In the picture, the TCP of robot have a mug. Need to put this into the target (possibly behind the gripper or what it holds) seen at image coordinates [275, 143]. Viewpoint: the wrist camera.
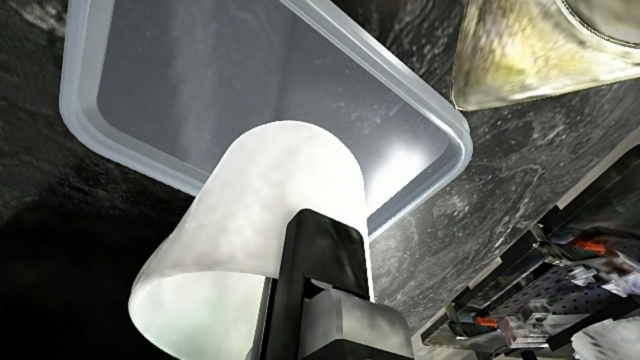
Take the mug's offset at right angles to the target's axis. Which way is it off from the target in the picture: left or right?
Right
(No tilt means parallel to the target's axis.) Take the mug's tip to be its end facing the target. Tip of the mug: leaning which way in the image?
Right
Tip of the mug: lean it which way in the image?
Left
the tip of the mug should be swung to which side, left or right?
left
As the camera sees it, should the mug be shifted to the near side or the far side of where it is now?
the near side
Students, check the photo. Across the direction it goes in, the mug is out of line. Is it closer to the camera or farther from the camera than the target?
Farther
